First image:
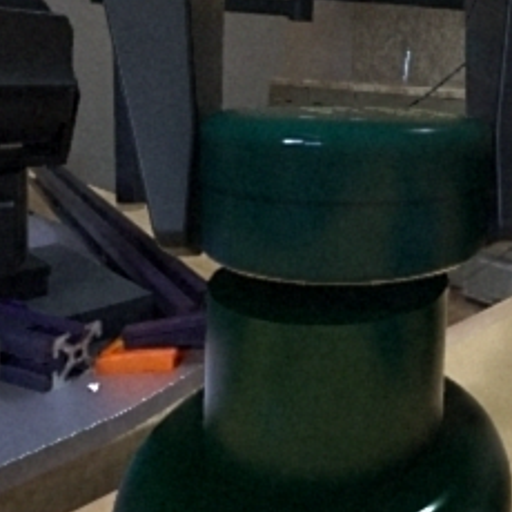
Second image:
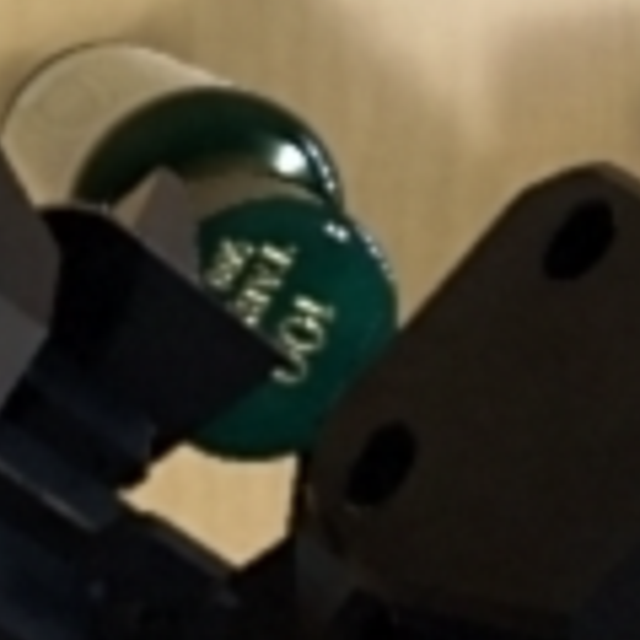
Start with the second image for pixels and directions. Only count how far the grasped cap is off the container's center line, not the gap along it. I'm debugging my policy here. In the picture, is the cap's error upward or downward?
Downward

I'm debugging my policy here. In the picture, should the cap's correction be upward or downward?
Upward

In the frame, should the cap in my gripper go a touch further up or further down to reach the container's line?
up

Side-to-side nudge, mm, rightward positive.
5.5 mm
